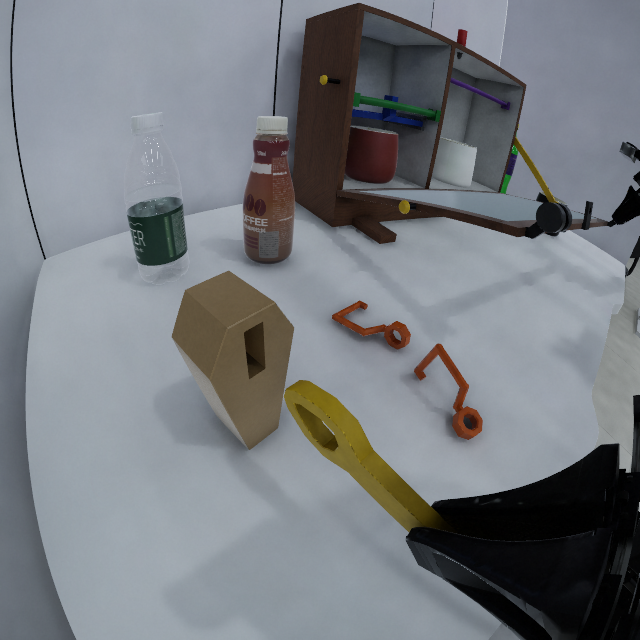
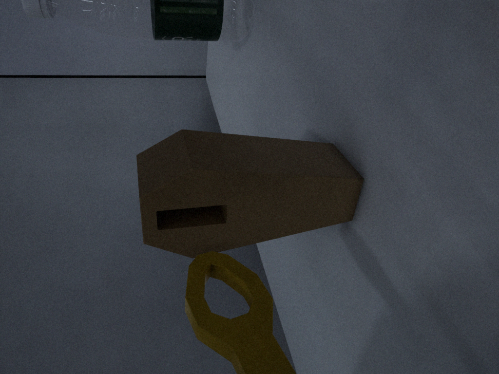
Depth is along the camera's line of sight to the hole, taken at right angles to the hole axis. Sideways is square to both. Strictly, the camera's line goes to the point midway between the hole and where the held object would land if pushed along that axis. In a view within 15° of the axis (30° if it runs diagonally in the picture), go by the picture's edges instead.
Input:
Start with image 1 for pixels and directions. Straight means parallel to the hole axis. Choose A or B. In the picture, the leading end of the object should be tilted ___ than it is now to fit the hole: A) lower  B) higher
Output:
A
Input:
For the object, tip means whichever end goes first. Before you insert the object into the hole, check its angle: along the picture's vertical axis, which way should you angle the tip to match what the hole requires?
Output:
Down
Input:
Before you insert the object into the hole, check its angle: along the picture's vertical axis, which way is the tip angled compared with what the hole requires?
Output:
Up
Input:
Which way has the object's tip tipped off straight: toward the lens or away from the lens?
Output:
Toward the lens, by 9.3°.
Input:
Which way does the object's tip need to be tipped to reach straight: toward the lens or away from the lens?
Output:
Away from the lens, by 9.3°.
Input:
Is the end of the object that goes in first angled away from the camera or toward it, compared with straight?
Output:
toward
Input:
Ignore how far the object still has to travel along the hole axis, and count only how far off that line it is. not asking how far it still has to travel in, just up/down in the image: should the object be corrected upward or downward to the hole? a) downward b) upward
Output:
b
